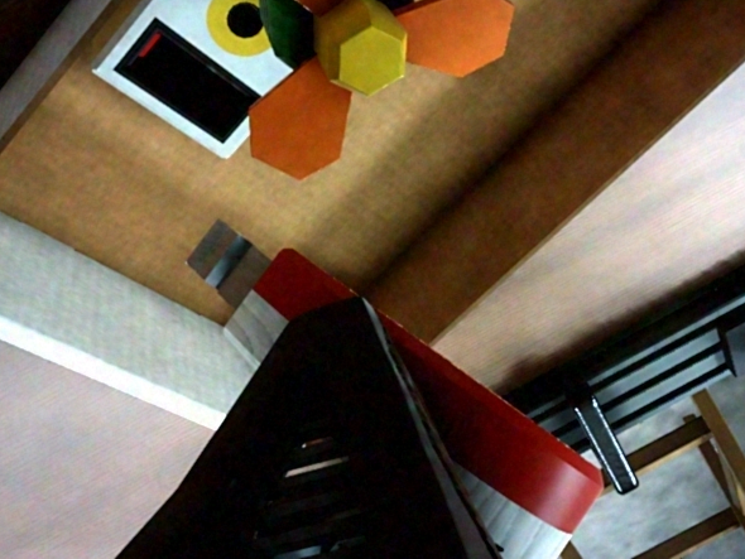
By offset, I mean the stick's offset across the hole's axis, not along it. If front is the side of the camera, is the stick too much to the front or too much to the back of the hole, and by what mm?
Too much to the back, 13.6 mm.
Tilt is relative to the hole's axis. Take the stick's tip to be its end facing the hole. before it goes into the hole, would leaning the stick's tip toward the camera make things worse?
no
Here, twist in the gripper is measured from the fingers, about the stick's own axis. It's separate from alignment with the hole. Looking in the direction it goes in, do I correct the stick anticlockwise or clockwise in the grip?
clockwise
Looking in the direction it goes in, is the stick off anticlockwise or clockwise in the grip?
anticlockwise
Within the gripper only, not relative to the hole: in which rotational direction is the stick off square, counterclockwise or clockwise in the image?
Counterclockwise
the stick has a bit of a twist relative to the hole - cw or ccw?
cw
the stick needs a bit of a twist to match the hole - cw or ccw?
ccw
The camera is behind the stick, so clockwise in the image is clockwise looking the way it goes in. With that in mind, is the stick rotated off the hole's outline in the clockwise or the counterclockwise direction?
It's rotated off in the clockwise direction.
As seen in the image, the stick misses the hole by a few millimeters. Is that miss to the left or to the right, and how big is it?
To the right, 6.2 mm
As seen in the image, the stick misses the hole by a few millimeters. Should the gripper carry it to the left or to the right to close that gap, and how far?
To the left, 6.2 mm
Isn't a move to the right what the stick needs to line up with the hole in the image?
No
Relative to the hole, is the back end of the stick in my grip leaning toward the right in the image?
Yes
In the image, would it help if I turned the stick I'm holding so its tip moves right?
Yes
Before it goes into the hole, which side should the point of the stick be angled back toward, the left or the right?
It should be angled back toward the right.
